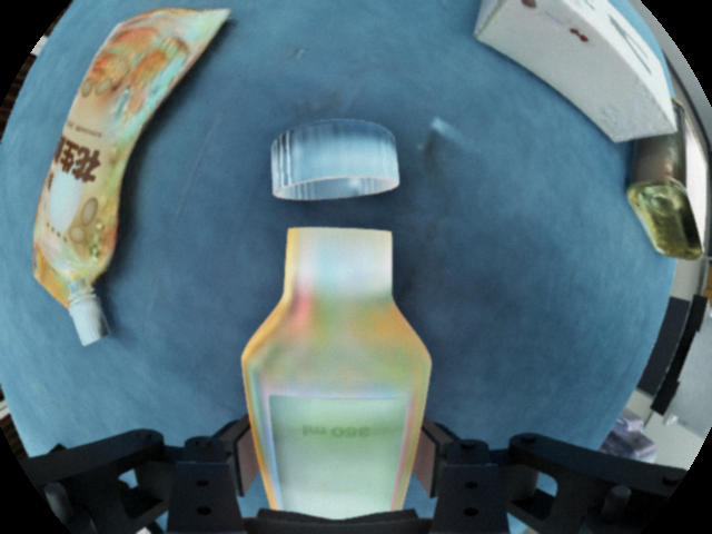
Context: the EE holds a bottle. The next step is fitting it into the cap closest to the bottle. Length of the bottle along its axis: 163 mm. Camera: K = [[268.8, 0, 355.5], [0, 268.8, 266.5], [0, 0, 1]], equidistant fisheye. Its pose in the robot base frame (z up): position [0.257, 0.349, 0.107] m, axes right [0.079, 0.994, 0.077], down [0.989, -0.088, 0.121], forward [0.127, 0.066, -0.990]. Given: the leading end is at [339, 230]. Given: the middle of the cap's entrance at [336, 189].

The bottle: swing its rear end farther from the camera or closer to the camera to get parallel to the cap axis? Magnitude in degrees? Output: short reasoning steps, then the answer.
Leading end at [339, 230]
50 mm back along its center line: [336, 374]
If it were straight, that would be at [352, 372]
The difference has a component of 1.6 px closer to the camera
At about 1.34 px/mm, that's 1.6 / 1.34 = 1.2 mm
Its rear end leans asin(1.2 / 50) = 1° that way, so its leading end points farther from the camera
So: 1° farther
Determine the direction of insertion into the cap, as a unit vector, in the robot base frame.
[-1.00, 0.00, 0.00]
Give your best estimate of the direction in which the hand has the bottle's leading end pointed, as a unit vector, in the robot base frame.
[-0.99, 0.12, -0.03]
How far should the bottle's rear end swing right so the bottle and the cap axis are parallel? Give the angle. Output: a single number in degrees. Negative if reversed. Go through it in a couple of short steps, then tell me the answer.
Leading end at [339, 230]
50 mm back along its center line: [336, 374]
If it were straight, that would be at [352, 372]
The difference has a component of 16.4 px left
At about 2.8 px/mm, that's 16.4 / 2.8 = 5.9 mm
Its rear end leans asin(5.9 / 50) = 7° that way, so its leading end points right
So: 7
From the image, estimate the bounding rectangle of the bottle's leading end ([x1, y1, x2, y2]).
[288, 227, 391, 233]
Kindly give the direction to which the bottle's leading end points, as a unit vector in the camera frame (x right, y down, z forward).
[0.04, -1.00, -0.09]
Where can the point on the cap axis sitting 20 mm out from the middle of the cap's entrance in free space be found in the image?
[341, 251]
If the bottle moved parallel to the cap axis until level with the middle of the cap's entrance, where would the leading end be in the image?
[336, 189]
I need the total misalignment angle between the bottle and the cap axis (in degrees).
7
